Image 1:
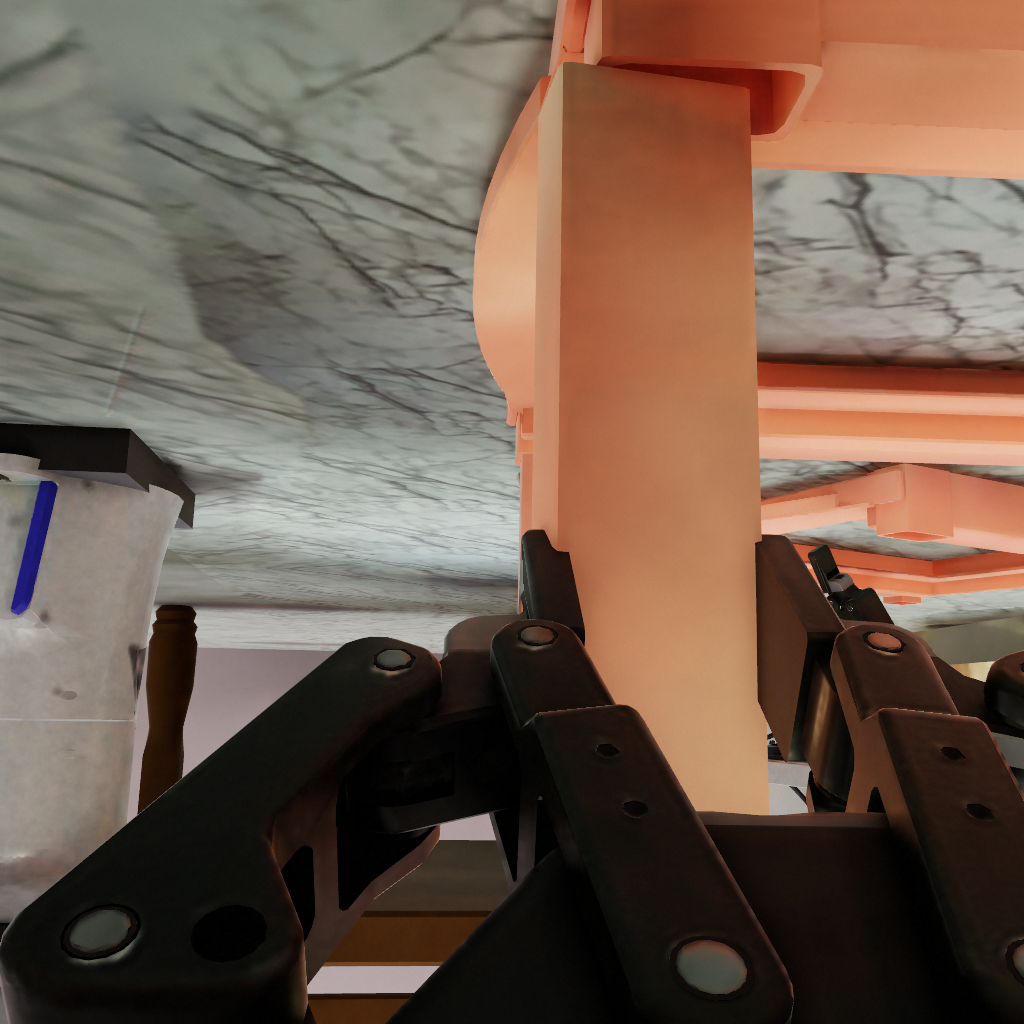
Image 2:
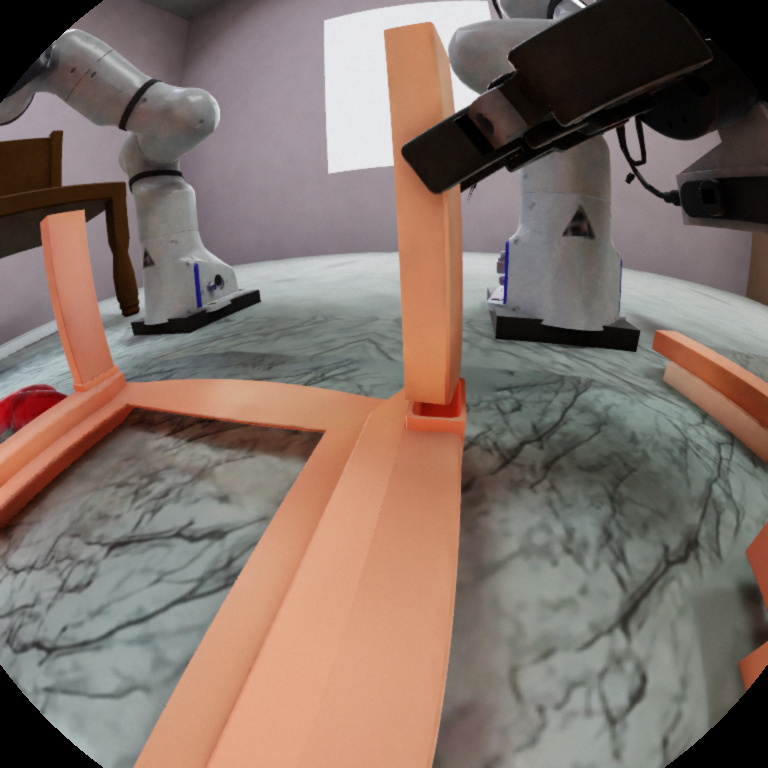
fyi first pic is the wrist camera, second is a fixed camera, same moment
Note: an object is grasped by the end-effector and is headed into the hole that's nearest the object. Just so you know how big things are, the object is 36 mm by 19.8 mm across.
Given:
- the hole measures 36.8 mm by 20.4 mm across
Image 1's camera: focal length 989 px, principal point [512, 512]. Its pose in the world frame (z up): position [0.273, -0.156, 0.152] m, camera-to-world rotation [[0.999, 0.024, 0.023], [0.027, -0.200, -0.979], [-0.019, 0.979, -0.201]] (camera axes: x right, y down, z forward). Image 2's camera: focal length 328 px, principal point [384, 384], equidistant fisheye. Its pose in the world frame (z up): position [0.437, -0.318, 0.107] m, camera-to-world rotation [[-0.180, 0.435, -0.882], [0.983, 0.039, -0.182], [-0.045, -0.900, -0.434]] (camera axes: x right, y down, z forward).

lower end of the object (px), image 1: [641, 106]
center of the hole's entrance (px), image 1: [697, 101]
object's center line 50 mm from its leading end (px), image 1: [642, 359]
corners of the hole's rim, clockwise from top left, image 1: [607, 61], [813, 70], [778, 136], [592, 128]
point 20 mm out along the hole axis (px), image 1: [699, 199]
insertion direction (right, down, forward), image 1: [0.02, -0.98, 0.20]
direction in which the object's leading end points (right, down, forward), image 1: [0.02, -0.98, 0.19]
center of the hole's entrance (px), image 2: [438, 395]
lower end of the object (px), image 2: [435, 384]
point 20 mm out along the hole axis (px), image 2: [439, 352]
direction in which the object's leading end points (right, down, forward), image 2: [0.06, 0.90, 0.43]
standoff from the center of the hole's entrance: 0.2 mm
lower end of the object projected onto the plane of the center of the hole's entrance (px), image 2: [435, 384]
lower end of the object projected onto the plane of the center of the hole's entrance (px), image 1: [641, 105]

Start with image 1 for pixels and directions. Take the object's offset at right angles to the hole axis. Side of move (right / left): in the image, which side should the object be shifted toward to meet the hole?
Right

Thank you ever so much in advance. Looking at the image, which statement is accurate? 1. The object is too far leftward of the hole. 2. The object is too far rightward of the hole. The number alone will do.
1

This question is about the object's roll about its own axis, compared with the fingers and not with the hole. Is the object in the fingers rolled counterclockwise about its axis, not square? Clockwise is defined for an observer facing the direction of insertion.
no

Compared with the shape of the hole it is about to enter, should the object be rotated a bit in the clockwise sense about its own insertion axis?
No

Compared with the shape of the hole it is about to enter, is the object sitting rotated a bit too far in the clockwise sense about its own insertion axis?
Yes

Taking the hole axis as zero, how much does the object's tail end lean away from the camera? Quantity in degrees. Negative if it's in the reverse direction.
1
